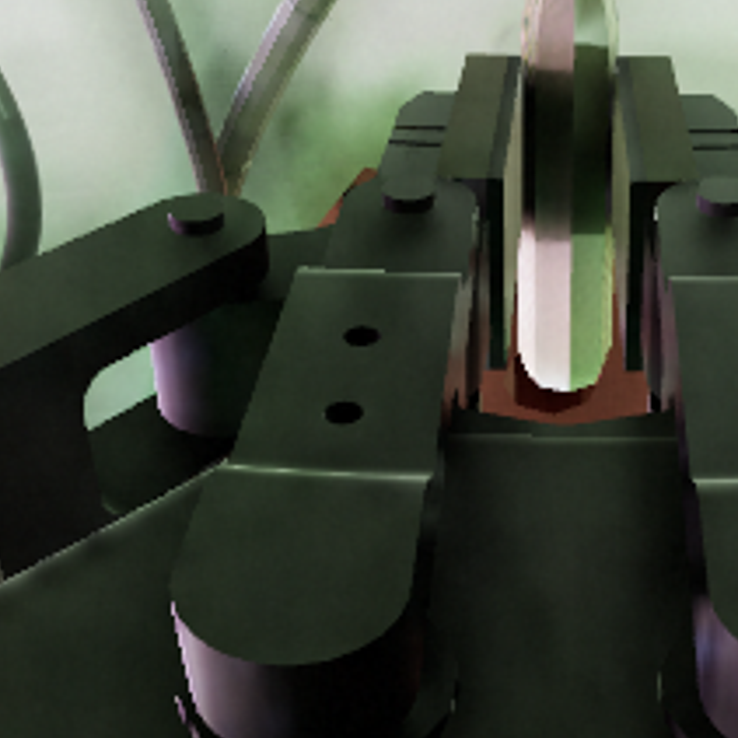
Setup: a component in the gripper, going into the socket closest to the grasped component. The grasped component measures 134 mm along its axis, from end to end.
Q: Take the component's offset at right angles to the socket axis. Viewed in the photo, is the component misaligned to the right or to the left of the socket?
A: Right
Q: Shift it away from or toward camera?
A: Away
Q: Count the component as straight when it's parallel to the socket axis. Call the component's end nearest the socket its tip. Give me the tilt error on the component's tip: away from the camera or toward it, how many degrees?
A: Toward the camera, 8.0°
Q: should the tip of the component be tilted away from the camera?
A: yes
